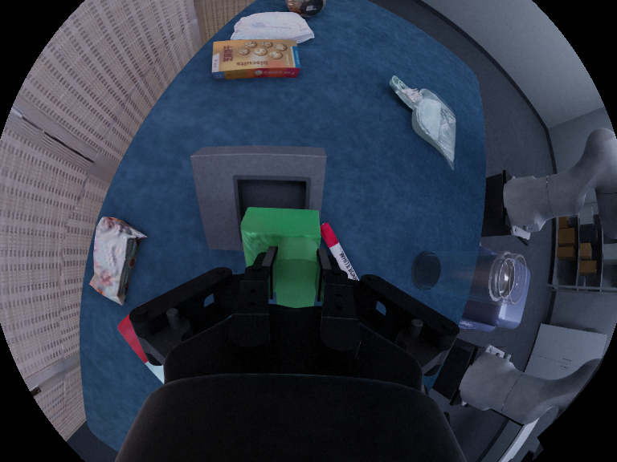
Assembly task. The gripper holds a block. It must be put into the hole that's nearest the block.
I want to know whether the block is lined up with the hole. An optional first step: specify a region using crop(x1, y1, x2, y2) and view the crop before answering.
crop(210, 150, 370, 310)
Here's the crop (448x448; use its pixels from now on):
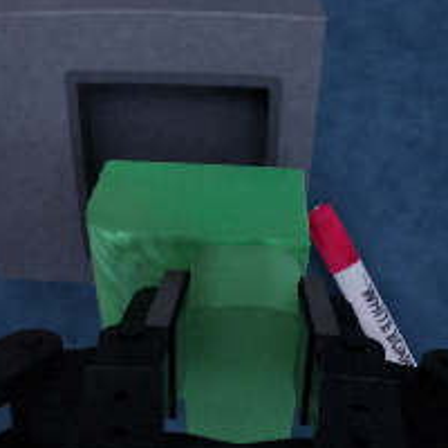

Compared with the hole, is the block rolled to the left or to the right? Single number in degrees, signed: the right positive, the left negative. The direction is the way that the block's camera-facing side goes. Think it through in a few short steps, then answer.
Across its leading end, its midline runs from (113, 244) to (294, 252)
Matched to the hole, that would run from (113, 244) to (294, 252)
So it's rolled about 0°
So: 0

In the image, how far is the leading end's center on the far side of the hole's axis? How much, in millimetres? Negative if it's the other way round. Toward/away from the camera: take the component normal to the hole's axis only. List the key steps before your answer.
Leading end at (203, 248), hole at (173, 175)
Gap along the axis ≈ 21.8 mm
Pushed straight in, it lands at (207, 211)
Its miss has a component of 29.5 px further from the camera
Scale that way ≈ 2.42 px/mm
Offset = 29.5 / 2.42 = 12.2 mm
So: +12.2

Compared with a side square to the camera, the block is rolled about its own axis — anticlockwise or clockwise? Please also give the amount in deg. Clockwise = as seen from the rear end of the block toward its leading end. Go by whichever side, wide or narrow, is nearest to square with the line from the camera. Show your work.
Across its leading end, its midline runs from (113, 244) to (294, 252)
Square to the camera, that would run from (113, 236) to (293, 260)
So it's rolled about 6° anticlockwise
So: 6° anticlockwise

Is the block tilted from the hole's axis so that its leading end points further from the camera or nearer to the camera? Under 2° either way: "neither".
neither
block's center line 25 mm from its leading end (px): (196, 300)
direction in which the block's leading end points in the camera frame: [-0.01, -0.58, 0.81]
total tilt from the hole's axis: 1°
